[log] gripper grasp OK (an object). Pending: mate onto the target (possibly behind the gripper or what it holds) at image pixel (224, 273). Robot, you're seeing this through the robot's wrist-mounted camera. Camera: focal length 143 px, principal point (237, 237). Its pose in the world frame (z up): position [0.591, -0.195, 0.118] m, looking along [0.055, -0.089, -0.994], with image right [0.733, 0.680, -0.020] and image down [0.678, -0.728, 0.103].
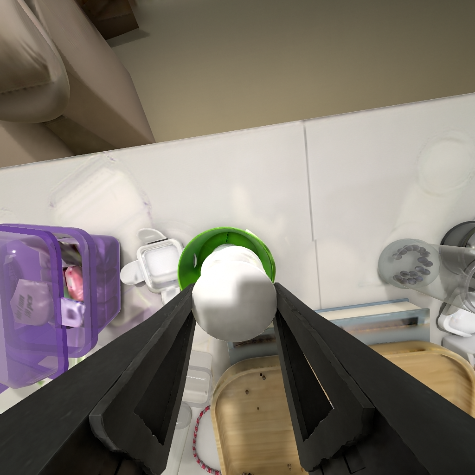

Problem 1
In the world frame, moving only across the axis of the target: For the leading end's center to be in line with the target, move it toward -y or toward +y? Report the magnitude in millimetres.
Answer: 14.7 mm -y
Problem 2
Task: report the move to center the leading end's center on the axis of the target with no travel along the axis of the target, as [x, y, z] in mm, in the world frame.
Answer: [-3.4, -14.7, 0.0]
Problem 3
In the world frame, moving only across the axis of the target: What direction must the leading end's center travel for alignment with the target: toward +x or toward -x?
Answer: -x
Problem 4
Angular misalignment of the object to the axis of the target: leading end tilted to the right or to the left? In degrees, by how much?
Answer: 1 degree left
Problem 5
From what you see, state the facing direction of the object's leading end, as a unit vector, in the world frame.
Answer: [-0.03, 0.01, -1.00]
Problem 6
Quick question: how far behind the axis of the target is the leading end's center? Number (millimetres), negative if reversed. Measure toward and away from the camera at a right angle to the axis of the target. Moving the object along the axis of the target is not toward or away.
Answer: -10.9
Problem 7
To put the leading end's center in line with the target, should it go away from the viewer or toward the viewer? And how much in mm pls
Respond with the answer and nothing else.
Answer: 10.9 mm away
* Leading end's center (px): (235, 273)
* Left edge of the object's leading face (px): (208, 267)
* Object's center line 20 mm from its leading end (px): (235, 283)
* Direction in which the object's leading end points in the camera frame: [0.00, -0.13, 0.99]
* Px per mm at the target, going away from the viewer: 0.9
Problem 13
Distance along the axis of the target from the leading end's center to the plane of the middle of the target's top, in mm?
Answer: Unclear at this size: probably 8 to 24 mm. A closer look would settle it.
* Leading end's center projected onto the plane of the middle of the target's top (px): (236, 265)
